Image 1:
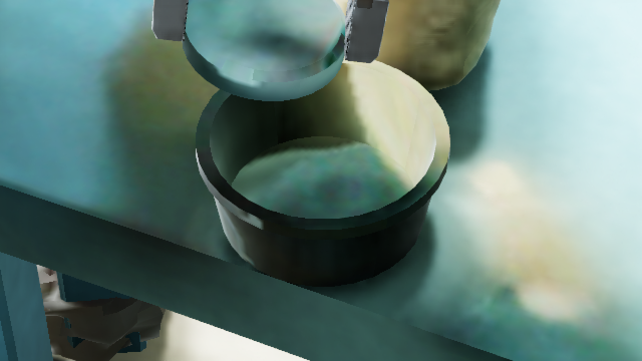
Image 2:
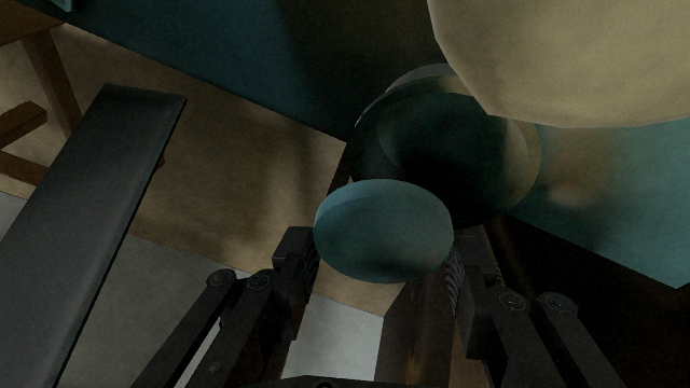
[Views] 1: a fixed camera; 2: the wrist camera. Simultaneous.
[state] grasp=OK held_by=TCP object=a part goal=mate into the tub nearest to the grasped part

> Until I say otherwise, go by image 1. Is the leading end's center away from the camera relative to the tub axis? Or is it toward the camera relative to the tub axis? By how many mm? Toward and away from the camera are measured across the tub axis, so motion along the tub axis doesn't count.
Away, 1.0 mm

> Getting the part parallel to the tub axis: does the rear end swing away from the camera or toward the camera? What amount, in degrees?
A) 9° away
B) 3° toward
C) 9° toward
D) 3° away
D

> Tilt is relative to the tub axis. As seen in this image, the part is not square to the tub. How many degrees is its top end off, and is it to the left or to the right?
7 degrees, to the right

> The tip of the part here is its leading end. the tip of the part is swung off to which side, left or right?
left
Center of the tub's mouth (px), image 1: [322, 136]
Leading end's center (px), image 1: [262, 47]
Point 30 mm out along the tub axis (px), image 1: [322, 56]
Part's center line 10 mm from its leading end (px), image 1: [266, 20]
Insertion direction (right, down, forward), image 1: [0.00, 0.70, 0.71]
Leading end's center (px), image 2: [382, 223]
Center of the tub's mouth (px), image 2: [435, 168]
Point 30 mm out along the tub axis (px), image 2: [432, 225]
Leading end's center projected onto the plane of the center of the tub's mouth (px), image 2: [394, 164]
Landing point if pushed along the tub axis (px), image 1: [265, 134]

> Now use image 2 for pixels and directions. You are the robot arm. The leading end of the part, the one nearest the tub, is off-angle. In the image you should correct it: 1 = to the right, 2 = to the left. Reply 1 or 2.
1

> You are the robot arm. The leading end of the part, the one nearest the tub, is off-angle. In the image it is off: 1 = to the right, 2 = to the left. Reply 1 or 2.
2

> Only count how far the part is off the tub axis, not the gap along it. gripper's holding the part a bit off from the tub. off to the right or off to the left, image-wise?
to the left

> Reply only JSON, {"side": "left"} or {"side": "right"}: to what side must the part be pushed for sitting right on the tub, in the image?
{"side": "right"}
